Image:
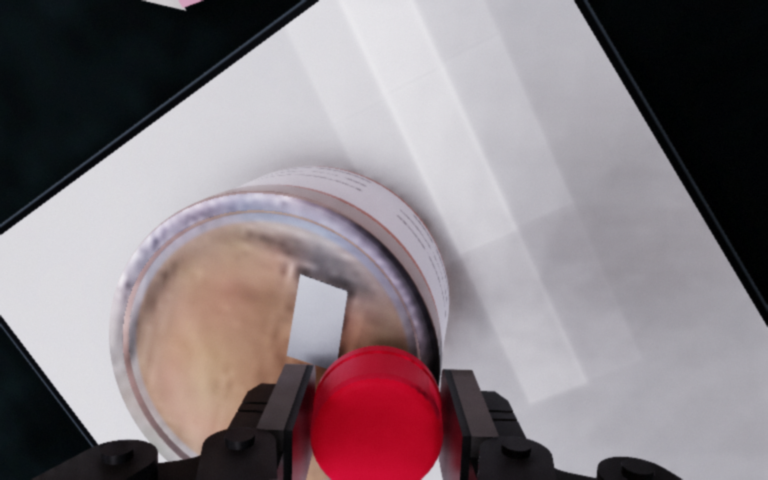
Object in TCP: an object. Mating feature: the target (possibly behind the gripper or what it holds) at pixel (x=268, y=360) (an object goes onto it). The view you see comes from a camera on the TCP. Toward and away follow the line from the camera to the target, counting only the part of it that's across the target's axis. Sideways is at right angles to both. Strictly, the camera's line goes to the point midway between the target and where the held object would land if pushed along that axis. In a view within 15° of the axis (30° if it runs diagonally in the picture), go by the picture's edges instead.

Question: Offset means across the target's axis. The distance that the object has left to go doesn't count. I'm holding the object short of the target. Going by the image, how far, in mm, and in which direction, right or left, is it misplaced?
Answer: 28.5 mm, right

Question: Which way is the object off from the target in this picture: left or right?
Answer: right

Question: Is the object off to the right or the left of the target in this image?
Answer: The right

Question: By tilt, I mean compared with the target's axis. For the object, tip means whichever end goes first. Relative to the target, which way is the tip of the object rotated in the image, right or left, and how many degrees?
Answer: Left, 8 degrees

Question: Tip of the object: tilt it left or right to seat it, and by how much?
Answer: Right by 8°

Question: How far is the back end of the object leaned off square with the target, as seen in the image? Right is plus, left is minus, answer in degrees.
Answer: 8°
